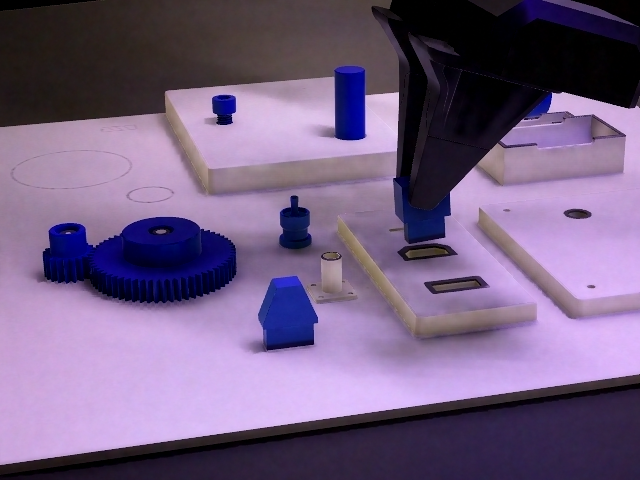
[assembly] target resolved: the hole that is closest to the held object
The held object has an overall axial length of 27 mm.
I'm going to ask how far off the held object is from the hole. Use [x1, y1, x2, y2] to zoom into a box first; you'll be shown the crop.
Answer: [370, 190, 470, 290]
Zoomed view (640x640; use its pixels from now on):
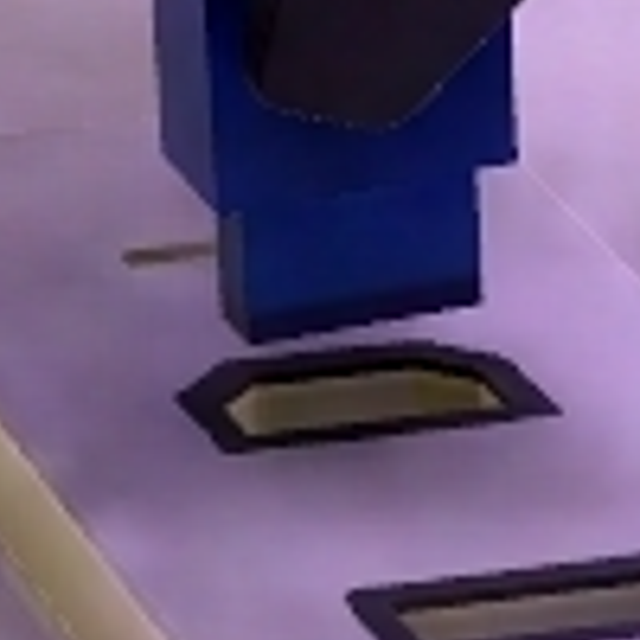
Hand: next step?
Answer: Swing the held object's tail end 3.7° to the right, pivoting on its bottom. Then guide it straight in.
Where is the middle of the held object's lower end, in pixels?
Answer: [347, 304]
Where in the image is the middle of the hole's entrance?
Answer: [357, 392]
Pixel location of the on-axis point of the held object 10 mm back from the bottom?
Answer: [339, 164]
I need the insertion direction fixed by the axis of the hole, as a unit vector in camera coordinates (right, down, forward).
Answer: [0.02, 0.93, 0.37]
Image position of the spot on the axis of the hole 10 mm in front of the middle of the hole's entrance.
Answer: [359, 252]
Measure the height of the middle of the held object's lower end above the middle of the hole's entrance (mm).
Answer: 6.5
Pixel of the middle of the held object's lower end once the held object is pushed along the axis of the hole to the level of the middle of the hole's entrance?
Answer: [346, 395]
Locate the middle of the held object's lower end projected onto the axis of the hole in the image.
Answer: [358, 302]
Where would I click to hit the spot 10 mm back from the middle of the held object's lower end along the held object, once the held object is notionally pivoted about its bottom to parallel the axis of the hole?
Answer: [349, 163]
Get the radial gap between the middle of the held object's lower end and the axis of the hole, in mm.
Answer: 0.9
